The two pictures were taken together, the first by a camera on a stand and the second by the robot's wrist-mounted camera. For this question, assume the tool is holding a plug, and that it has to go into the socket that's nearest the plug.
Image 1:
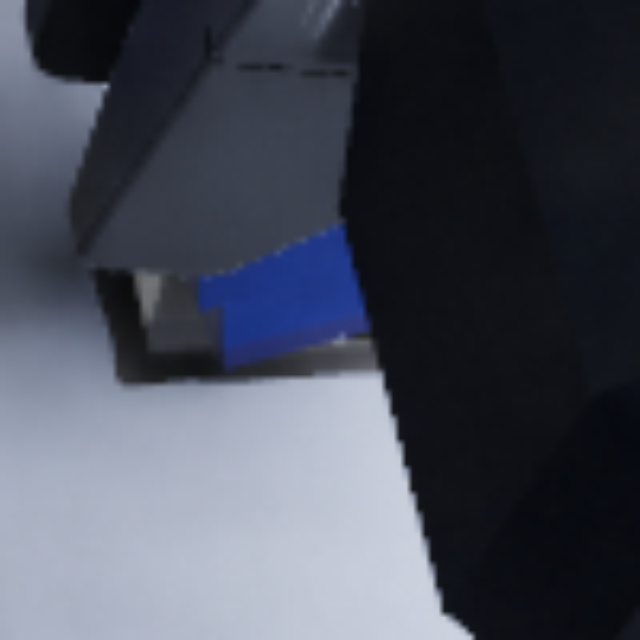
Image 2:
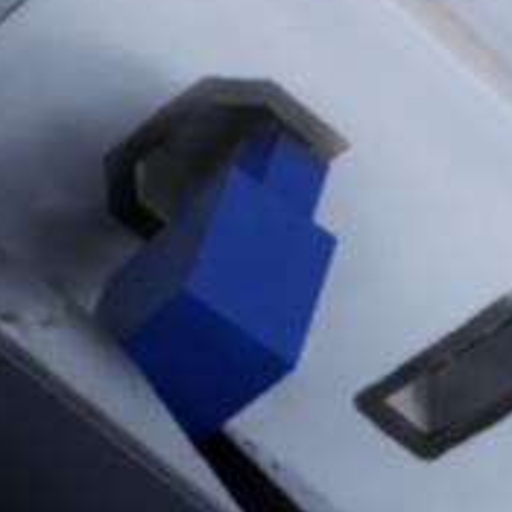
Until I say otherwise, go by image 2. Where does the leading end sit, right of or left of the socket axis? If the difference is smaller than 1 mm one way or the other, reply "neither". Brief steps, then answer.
Leading end at (246, 188), socket at (210, 165)
Gap along the axis ≈ 2.9 mm
Pushed straight in, it lands at (249, 170)
Its miss has a component of 39.4 px right
Scale that way ≈ 10.26 px/mm
Offset = 39.4 / 10.26 = 3.8 mm
Answer: right
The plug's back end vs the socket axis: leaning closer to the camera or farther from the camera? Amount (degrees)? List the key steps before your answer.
If it were straight, the plug would be seen about 37° from end-on
It's seen about 44° from end-on
Its back end leans 44 - 37 = 7° farther from the camera, so its leading end points closer to the camera
Answer: farther, 7°
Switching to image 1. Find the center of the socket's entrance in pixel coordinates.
(271, 281)
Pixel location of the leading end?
(322, 291)
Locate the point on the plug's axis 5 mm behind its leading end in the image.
(322, 247)
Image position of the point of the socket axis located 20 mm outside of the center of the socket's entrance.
(323, 109)
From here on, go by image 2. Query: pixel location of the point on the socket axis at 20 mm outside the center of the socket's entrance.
(186, 296)
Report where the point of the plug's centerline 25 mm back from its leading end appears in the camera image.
(178, 373)
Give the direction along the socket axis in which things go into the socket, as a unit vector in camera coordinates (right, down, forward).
[0.14, -0.56, 0.82]
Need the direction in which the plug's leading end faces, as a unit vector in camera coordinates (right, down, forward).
[0.28, -0.61, 0.74]
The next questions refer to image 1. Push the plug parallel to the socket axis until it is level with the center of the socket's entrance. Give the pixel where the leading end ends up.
(314, 316)
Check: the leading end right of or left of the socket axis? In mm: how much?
right, 3.4 mm
